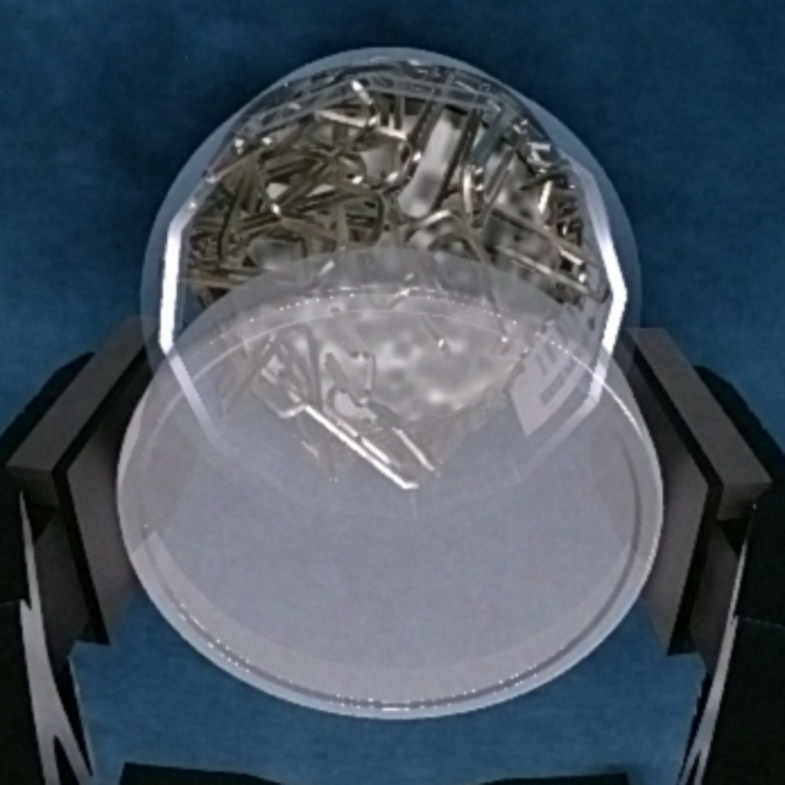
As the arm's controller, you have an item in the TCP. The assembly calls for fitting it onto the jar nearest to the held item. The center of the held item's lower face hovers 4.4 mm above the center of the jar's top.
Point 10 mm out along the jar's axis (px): [395, 353]
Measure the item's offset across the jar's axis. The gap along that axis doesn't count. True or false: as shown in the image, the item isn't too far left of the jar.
False
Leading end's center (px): [390, 493]
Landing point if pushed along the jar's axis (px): [388, 473]
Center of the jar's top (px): [392, 318]
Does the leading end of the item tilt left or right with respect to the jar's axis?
Right
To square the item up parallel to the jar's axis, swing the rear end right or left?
Right
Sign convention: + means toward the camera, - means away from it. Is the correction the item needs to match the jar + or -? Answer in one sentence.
The correction is +.
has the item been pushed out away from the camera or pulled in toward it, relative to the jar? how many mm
pushed out away from the camera, 18.9 mm
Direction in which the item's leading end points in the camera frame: [-0.06, -0.43, 0.90]
